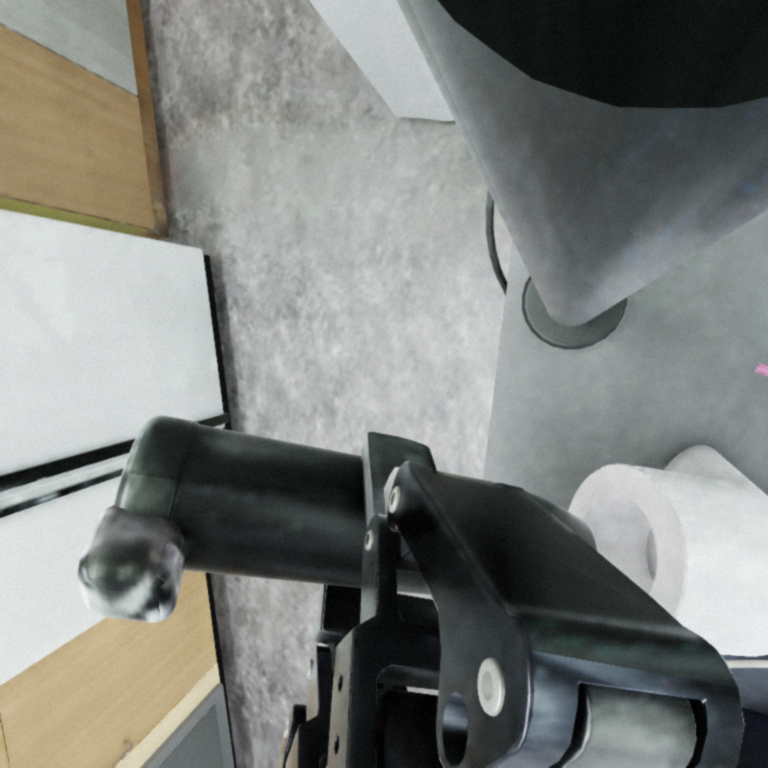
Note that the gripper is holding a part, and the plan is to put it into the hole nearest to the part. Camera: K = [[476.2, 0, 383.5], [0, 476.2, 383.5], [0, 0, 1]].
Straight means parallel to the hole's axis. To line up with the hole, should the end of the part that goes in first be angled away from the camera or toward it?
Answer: toward

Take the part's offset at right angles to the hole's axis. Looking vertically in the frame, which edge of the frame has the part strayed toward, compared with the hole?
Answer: The bottom edge
